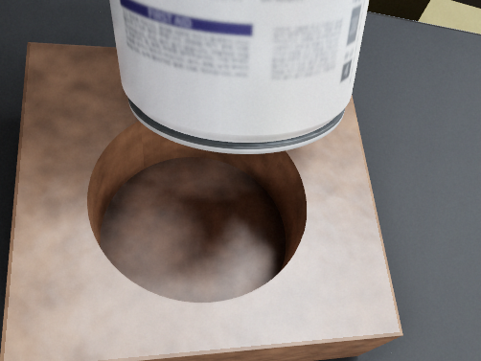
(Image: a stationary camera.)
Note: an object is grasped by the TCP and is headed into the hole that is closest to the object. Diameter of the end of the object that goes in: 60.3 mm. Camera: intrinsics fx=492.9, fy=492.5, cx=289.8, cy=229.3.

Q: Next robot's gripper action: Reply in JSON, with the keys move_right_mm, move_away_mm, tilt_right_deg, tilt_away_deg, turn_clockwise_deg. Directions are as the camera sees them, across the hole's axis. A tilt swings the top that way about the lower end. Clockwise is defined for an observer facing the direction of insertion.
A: {"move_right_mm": -4.8, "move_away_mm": -23.7, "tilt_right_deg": 9, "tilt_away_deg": -24, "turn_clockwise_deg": 0}
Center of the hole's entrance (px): (202,197)
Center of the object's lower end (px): (239,96)
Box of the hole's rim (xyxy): [87, 108, 306, 302]
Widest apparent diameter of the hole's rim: 220 px
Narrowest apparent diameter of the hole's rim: 193 px
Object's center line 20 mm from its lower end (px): (240,22)
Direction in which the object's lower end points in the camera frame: [-0.09, 0.75, 0.66]
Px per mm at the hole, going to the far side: 3.1
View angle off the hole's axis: 26.9°
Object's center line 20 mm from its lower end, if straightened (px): (250,44)
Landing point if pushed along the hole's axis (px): (231,132)
